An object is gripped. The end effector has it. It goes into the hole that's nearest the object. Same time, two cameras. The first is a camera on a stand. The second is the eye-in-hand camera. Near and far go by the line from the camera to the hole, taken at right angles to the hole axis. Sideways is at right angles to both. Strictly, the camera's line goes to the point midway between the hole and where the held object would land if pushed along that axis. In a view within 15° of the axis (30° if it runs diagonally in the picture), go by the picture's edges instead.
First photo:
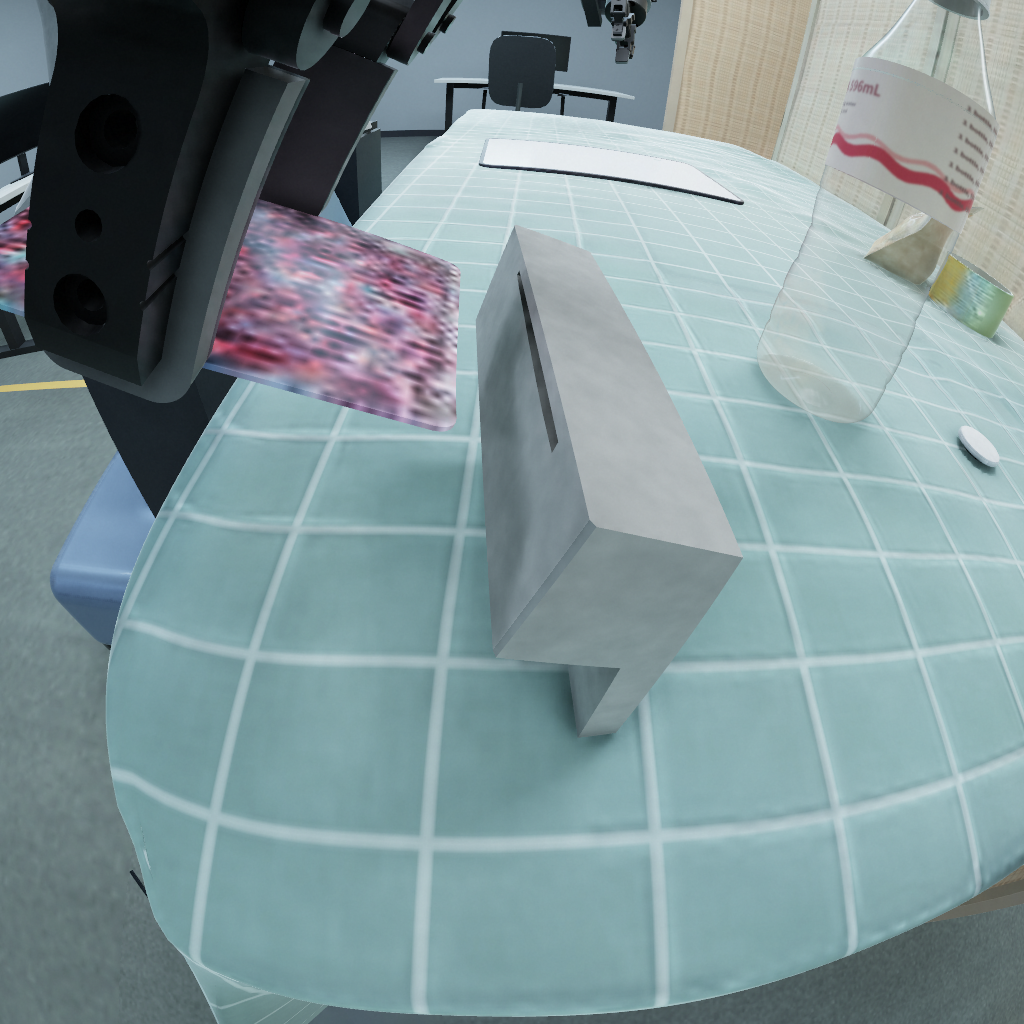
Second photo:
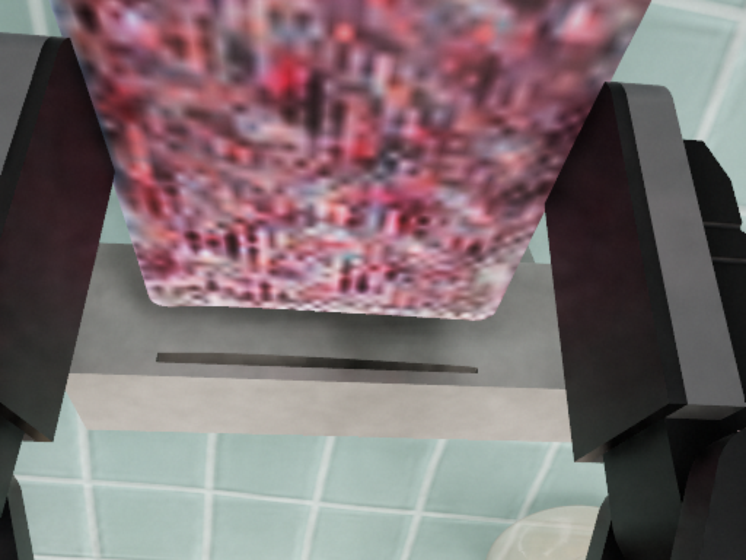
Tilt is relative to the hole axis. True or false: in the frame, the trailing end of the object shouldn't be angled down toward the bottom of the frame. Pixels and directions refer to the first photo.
False
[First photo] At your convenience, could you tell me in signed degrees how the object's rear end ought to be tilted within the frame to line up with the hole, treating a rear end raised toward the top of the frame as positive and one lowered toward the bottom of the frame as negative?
-5°
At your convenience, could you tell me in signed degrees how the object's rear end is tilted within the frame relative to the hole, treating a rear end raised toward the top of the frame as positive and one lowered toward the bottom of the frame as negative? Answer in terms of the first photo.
+5°
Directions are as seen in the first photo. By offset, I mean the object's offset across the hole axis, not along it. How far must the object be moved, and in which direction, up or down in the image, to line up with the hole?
2 mm up
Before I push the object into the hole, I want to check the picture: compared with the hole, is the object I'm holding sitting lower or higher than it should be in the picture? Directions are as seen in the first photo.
lower
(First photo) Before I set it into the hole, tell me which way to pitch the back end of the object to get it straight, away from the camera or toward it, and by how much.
Away from the camera by 2°
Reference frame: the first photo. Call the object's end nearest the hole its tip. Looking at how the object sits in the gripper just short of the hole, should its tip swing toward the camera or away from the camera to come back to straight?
Its tip should swing 2° toward the camera.
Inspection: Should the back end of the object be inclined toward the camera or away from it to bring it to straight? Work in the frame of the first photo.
The back end should be inclined 2° away from the camera.
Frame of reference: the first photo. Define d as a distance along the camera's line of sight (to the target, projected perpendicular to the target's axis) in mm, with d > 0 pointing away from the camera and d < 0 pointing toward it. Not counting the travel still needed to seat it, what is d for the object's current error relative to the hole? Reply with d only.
2
